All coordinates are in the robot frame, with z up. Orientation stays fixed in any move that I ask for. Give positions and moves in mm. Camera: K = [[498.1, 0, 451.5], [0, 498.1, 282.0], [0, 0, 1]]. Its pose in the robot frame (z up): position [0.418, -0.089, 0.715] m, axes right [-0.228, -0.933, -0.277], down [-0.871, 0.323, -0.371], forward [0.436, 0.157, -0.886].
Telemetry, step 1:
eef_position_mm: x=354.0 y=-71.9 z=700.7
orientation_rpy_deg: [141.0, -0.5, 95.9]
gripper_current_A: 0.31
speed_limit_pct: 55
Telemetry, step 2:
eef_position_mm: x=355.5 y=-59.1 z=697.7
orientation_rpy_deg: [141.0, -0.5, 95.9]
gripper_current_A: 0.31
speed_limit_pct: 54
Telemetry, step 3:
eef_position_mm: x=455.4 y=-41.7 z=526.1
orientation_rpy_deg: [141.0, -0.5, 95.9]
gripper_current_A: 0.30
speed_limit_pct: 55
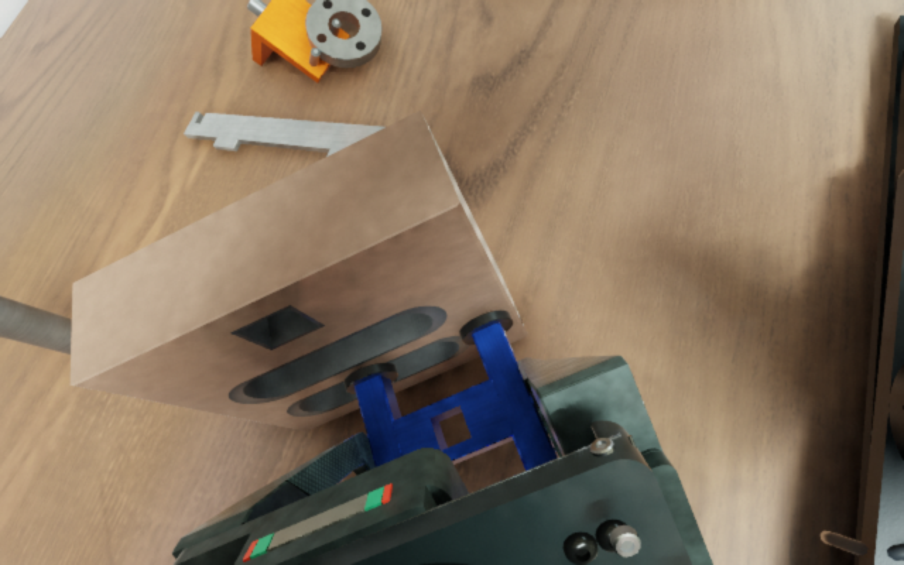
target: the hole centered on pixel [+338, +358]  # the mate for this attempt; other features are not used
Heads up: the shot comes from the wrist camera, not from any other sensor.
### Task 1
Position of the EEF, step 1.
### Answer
x=354.0 y=-71.9 z=700.7

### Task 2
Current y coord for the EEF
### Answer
-41.7
